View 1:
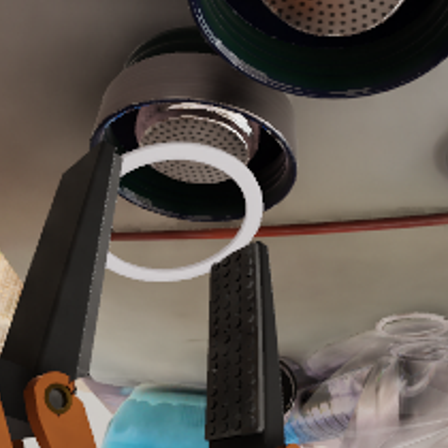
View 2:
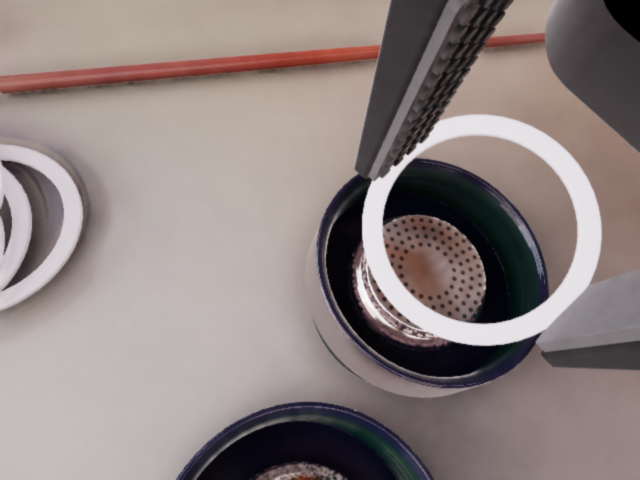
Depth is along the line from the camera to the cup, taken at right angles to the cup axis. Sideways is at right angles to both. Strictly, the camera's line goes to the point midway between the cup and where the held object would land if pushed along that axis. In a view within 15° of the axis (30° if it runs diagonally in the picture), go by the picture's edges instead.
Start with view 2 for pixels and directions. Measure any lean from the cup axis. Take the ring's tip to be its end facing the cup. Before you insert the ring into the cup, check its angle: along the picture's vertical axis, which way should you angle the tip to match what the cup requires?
Down

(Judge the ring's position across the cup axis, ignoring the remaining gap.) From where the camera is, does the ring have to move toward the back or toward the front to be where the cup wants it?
front

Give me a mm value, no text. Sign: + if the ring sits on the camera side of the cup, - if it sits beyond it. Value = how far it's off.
-5.9

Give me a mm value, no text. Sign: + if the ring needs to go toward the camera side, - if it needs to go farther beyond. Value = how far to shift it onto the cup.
5.9

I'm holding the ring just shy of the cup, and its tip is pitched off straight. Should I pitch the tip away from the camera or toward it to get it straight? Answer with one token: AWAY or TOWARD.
TOWARD
